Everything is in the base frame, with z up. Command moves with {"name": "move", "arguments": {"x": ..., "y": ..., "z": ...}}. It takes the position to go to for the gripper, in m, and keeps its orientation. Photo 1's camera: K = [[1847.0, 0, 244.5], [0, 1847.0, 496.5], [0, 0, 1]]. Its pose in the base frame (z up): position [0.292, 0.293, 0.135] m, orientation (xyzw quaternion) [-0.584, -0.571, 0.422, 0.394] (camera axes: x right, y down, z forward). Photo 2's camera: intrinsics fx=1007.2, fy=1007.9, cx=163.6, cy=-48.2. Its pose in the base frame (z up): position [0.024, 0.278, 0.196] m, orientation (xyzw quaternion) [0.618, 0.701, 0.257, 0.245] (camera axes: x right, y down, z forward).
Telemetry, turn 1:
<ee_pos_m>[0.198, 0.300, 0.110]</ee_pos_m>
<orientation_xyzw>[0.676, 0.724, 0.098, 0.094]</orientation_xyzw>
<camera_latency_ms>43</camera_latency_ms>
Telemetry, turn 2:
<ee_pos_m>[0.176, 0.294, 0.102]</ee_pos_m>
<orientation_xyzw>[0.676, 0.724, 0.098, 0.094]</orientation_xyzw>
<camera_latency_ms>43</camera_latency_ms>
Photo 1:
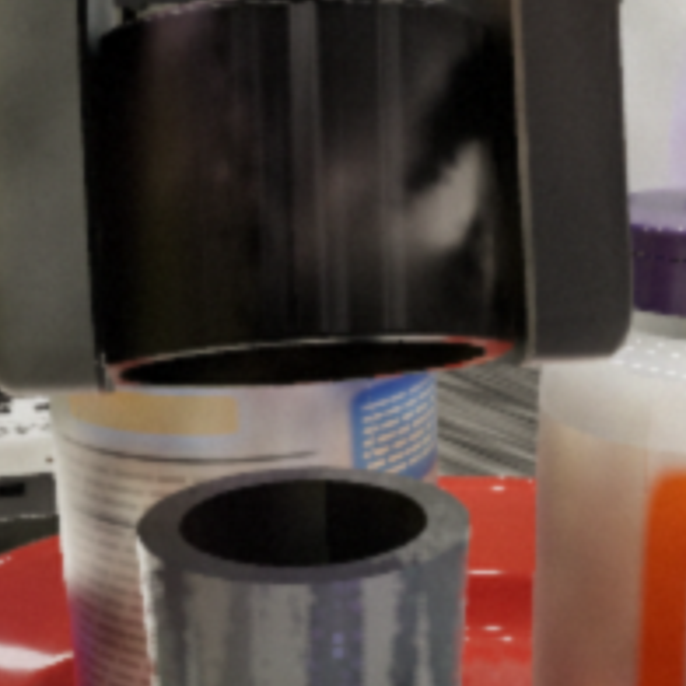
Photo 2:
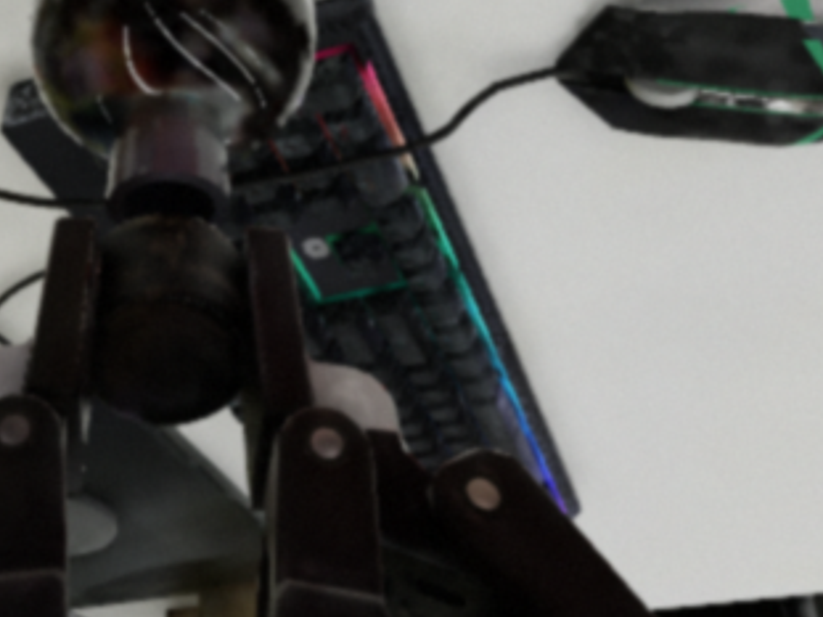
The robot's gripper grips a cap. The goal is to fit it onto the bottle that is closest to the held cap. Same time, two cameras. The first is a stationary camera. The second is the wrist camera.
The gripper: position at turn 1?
[0.198, 0.300, 0.110]

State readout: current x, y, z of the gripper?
[0.176, 0.294, 0.102]

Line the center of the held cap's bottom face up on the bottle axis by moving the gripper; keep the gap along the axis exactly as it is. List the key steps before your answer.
Now at [0.176, 0.294, 0.102]
Move by [-0.003, 0.000, 0.000]
x: 0.176 - 0.003 = 0.173
y: 0.294 + 0.000 = 0.294
z: 0.102 + 0.000 = 0.102
So: {"name": "move", "arguments": {"x": 0.173, "y": 0.294, "z": 0.102}}

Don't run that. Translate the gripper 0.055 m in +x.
{"name": "move", "arguments": {"x": 0.231, "y": 0.294, "z": 0.102}}
